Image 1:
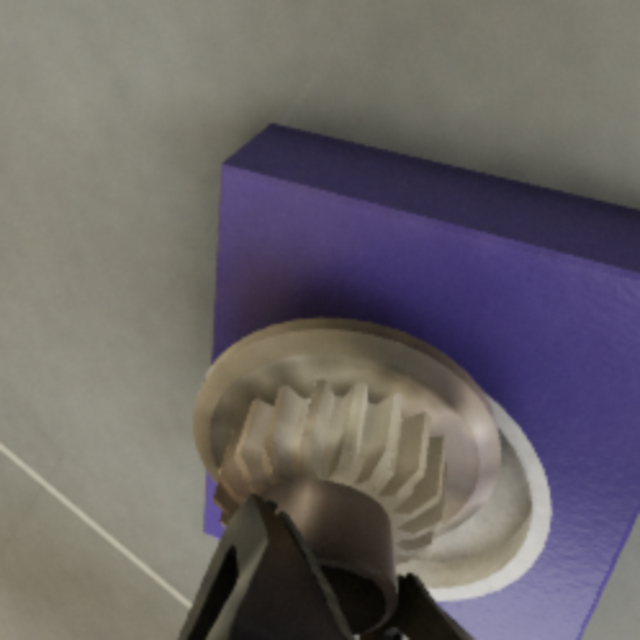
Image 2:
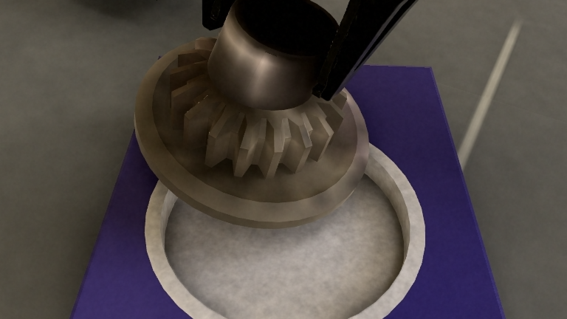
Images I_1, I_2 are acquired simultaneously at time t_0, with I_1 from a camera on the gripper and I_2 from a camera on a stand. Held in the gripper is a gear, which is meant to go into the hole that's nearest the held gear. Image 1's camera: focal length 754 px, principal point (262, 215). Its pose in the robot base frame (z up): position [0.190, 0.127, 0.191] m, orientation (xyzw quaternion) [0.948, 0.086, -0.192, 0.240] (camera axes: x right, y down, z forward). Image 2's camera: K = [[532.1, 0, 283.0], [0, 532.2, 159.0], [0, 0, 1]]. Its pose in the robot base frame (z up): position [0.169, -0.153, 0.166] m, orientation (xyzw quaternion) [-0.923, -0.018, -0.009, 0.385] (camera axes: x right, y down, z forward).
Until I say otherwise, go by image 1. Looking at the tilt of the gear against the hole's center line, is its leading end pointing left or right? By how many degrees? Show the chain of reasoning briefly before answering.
Leading end at (342, 433)
30 mm back along its center line: (329, 534)
If it were straight, that would be at (301, 518)
The difference has a component of 32.3 px right
At about 4.48 px/mm, that's 32.3 / 4.48 = 7.2 mm
Its rear end leans asin(7.2 / 30) = 14° that way, so its leading end points left
=> left, 14°

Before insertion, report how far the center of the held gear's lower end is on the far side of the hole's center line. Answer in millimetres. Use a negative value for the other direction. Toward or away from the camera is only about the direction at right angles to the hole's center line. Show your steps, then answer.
Image 1: leading end at (342, 433), hole at (385, 480)
Image 2: leading end at (253, 127), hole at (285, 211)
Let g be the gap along the axis, d the offset away from image 1's camera, and s the offset to the right in image 1
s ≈ -15.5 mm
In image 1 it looks -6.2 mm out along the axis: 0.73 g + 0.68 d + 0.03 s = -6.2
In image 2 it looks 27.4 mm out along the axis: 0.64 g - 0.76 d - 0.1 s = 27.4
Solving: g = 13.4 mm, d = -22.8 mm
=> -22.8

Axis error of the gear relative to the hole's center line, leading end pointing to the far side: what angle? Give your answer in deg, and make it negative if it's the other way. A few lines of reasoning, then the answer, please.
If it were straight, the gear would be seen about 46° from end-on
It's seen about 49° from end-on
Its rear end leans 49 - 46 = 3° to the far side, so its leading end points to the near side
=> -3

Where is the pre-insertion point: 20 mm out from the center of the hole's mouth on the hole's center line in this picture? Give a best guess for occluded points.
(365, 533)

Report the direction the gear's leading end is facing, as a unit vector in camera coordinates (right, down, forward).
[0.19, -0.54, 0.82]

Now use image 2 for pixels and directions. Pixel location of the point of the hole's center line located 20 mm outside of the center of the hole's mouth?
(288, 167)

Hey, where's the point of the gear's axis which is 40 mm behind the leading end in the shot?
(284, 33)

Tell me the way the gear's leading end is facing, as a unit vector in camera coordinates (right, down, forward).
[-0.26, 0.62, 0.74]

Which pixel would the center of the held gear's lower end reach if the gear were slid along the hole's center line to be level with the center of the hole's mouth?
(254, 155)

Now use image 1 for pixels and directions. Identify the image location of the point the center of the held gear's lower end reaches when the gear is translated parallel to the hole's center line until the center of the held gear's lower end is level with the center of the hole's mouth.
(358, 401)

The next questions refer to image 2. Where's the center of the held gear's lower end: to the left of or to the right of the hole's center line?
left

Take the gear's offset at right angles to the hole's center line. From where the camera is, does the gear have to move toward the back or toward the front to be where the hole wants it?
front

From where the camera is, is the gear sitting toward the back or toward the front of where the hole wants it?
back
